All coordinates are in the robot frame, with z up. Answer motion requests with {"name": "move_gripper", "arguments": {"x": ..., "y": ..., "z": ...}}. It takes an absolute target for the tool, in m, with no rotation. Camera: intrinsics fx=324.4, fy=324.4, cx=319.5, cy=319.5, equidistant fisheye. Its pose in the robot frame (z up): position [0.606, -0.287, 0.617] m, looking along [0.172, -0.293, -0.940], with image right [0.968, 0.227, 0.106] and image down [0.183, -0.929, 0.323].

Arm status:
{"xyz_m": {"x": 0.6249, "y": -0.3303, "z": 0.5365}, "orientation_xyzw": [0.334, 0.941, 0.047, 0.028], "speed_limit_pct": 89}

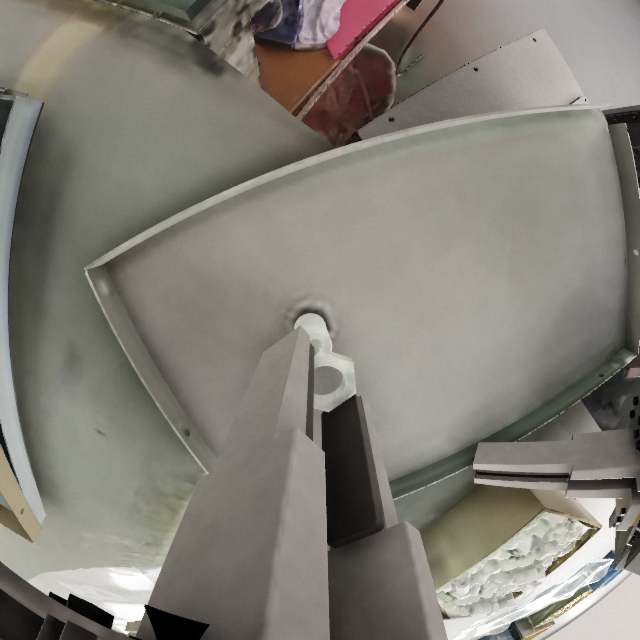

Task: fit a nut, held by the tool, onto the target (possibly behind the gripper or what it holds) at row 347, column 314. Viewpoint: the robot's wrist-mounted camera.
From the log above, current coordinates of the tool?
{"x": 0.6249, "y": -0.3303, "z": 0.5365}

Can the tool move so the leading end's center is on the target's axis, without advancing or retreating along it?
{"name": "move_gripper", "arguments": {"x": 0.6222, "y": -0.3255, "z": 0.5365}}

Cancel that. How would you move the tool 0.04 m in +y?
{"name": "move_gripper", "arguments": {"x": 0.6249, "y": -0.2903, "z": 0.5365}}
